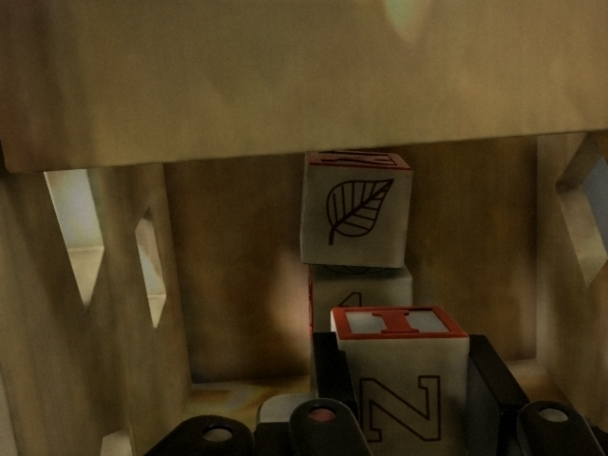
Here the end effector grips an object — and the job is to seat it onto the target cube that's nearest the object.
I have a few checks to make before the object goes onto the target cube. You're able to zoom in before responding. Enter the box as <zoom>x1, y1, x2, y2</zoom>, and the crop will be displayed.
<zoom>300, 226, 530, 456</zoom>
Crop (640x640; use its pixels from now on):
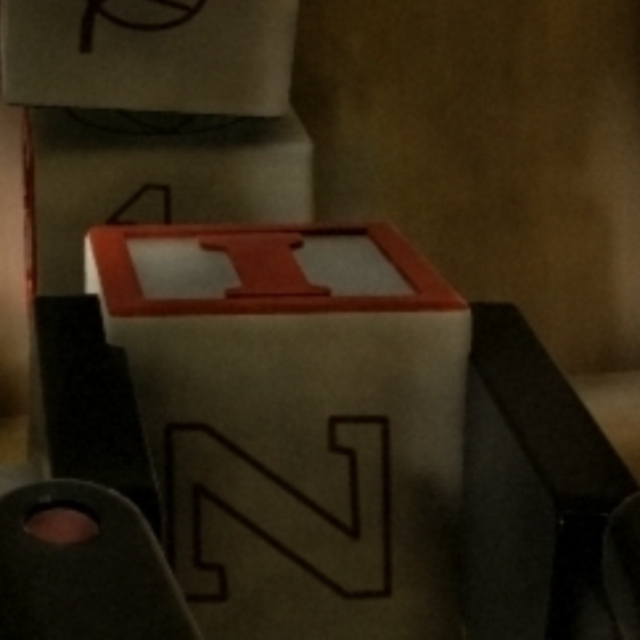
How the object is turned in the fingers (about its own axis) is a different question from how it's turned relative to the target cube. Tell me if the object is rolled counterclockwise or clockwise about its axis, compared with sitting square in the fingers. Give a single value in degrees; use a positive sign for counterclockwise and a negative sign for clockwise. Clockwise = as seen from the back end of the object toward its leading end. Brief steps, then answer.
Across its leading end, its midline runs from (85, 381) to (392, 375)
Square in the fingers, that would run from (85, 377) to (391, 379)
So it's rolled about 2° counterclockwise
Answer: 2
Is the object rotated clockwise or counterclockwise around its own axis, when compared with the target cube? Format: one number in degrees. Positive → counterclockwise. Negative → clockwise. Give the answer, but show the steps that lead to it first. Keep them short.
Across its leading end, its midline runs from (85, 381) to (392, 375)
Matched to the target cube, that would run from (85, 384) to (392, 373)
So it's rolled about 1° clockwise
Answer: -1
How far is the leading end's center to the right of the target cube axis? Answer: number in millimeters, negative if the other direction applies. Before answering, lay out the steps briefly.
Leading end at (239, 378), target cube at (173, 280)
Gap along the axis ≈ 23.2 mm
Pushed straight on, it lands at (211, 285)
Its miss has a component of 34.9 px right
Scale that way ≈ 9.31 px/mm
Offset = 34.9 / 9.31 = 3.7 mm
Answer: 3.7
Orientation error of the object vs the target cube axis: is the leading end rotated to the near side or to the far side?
far side
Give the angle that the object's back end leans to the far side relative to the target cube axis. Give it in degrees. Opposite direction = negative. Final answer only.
-7
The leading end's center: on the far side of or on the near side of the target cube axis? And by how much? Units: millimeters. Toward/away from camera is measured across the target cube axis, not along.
far side, 1.6 mm
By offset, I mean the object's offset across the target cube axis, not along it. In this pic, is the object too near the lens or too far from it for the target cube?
Too far
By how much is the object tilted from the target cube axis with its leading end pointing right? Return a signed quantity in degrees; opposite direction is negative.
-2
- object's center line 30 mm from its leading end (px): (291, 494)
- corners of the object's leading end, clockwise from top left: (84, 223), (394, 218), (389, 529), (86, 535)
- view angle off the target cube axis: 23 deg
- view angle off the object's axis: 20 deg
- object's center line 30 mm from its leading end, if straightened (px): (286, 538)
